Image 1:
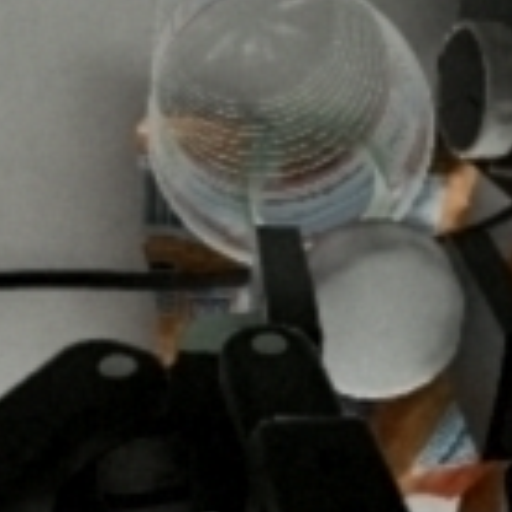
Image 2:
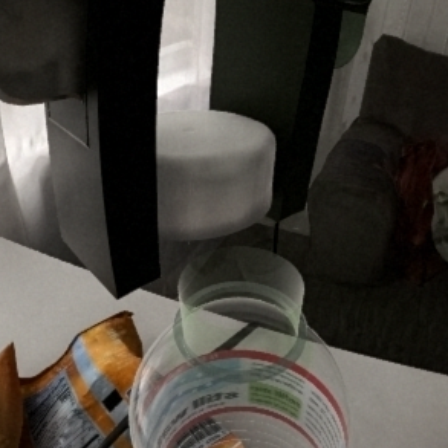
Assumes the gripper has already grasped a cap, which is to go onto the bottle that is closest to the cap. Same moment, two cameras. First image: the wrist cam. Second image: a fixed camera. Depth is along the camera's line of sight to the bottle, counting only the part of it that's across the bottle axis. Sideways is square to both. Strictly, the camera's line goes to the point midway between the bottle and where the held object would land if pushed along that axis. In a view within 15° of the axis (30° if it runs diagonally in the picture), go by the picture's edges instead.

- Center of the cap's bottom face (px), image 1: (371, 294)
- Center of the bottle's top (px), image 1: (314, 190)
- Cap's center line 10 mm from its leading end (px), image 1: (381, 325)
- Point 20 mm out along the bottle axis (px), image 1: (330, 234)
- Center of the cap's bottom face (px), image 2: (189, 195)
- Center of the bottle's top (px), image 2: (240, 323)
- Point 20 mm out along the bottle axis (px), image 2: (241, 243)
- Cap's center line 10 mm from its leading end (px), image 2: (189, 137)
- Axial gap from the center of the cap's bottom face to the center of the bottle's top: 29 mm
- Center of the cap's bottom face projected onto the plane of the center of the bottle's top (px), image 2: (197, 320)
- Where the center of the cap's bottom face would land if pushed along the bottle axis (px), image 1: (343, 224)

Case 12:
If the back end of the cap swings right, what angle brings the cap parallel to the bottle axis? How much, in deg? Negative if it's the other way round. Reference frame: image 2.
0

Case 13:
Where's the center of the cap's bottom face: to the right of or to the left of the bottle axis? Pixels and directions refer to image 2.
Left

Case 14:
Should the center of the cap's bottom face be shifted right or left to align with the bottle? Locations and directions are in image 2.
Right
